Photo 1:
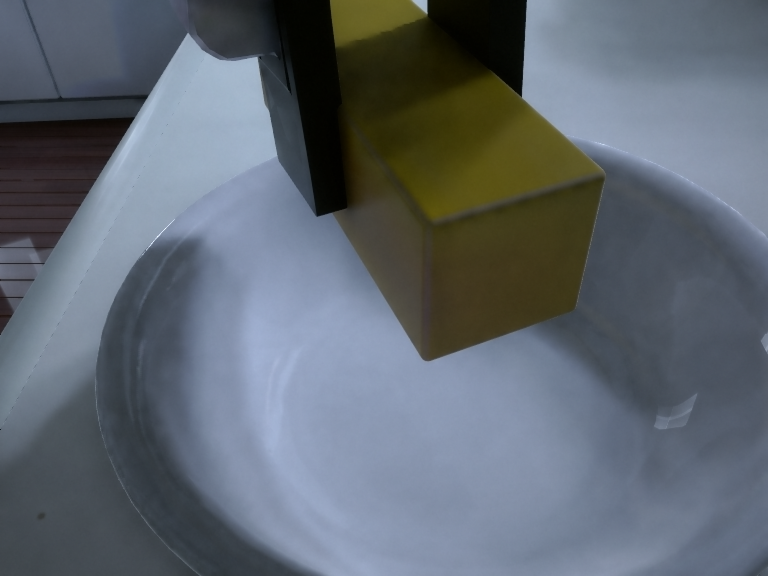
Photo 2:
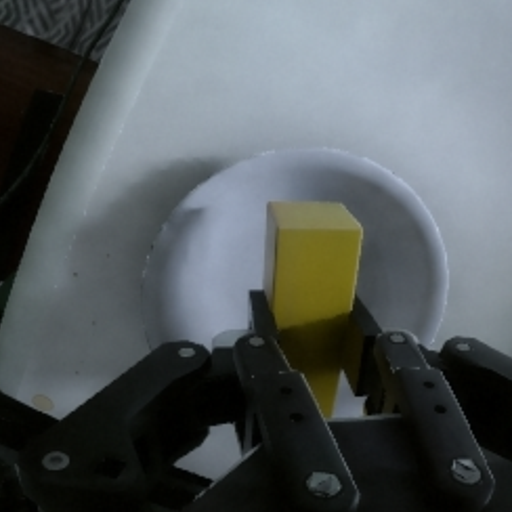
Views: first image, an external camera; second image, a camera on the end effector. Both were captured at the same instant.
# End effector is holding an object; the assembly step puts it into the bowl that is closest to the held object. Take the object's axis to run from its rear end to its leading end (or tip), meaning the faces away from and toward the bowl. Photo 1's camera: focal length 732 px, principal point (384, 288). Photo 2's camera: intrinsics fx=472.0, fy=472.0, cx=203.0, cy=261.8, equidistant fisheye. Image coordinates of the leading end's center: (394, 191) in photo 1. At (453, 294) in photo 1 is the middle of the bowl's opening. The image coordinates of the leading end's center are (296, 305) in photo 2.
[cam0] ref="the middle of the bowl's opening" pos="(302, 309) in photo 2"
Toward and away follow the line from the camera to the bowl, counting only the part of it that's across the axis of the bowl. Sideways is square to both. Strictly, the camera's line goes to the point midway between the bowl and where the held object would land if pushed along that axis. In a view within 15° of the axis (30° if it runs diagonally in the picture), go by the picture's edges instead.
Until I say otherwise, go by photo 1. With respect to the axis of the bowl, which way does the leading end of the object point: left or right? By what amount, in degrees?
left, 2°

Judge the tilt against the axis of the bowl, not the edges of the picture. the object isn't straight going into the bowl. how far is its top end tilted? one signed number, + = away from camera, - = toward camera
-2°

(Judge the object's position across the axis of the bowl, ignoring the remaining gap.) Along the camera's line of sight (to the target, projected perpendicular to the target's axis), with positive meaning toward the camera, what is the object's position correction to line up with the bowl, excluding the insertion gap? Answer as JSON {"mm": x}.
{"mm": 7.4}
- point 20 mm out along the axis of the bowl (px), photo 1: (456, 211)
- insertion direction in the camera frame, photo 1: [0.04, 0.74, 0.67]
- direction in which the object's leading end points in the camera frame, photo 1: [0.02, 0.72, 0.70]
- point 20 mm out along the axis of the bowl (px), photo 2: (311, 332)
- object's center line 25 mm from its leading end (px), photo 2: (308, 341)
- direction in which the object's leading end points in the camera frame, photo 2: [0.01, -0.40, 0.92]
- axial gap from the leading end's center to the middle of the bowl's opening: 19.5 mm
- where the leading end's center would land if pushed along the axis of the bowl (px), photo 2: (288, 285)
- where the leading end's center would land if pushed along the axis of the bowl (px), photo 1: (397, 270)

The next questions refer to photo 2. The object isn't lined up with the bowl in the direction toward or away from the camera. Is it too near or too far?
Too near
